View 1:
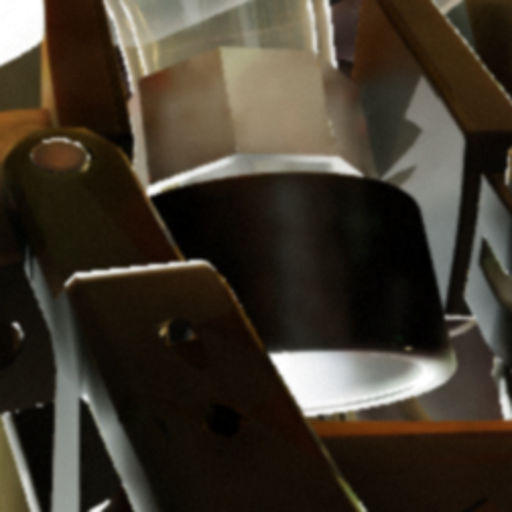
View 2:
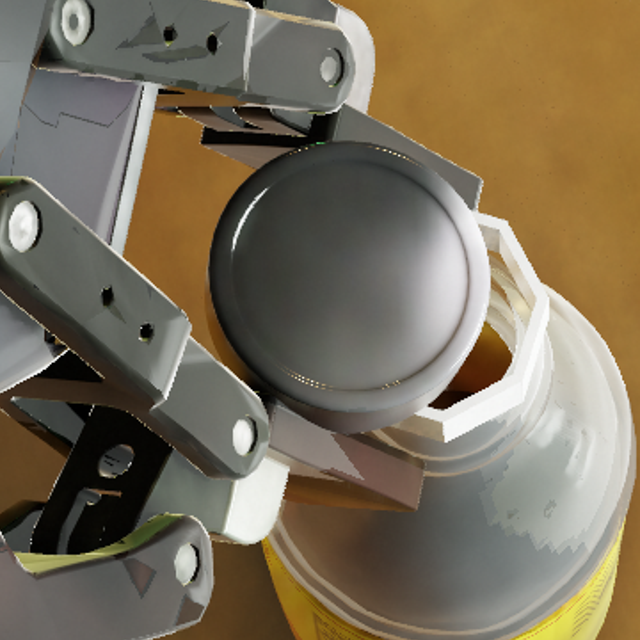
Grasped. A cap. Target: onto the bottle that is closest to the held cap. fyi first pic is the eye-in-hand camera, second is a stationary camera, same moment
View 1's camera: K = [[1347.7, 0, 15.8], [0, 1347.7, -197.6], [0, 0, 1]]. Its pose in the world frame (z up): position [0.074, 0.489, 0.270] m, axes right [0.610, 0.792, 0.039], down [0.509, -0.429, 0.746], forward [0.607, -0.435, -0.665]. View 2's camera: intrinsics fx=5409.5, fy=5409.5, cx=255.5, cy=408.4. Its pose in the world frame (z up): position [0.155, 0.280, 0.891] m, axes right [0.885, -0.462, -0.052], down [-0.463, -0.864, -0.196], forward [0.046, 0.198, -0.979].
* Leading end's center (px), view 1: [256, 222]
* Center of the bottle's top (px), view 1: [255, 210]
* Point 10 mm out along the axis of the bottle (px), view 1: [269, 293]
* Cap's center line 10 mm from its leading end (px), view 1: [270, 317]
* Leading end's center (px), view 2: [339, 301]
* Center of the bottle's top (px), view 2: [431, 308]
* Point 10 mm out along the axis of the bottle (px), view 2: [430, 291]
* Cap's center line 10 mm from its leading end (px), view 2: [346, 286]
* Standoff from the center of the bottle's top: 6.7 mm
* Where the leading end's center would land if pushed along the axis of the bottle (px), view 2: [341, 312]
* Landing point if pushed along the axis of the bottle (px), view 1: [247, 166]
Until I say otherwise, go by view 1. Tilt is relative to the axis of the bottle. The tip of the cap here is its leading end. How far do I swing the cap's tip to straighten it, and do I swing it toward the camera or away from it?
7°, away from the camera
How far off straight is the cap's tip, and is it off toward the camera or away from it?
7°, toward the camera
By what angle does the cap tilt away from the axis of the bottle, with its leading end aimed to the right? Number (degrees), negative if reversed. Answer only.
1
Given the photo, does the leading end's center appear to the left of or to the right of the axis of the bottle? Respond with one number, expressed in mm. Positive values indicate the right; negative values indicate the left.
-0.1
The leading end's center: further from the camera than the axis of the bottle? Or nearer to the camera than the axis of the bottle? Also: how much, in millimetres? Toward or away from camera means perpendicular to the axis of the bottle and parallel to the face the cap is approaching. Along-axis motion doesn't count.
Nearer, 11.8 mm
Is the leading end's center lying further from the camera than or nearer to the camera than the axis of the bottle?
Nearer
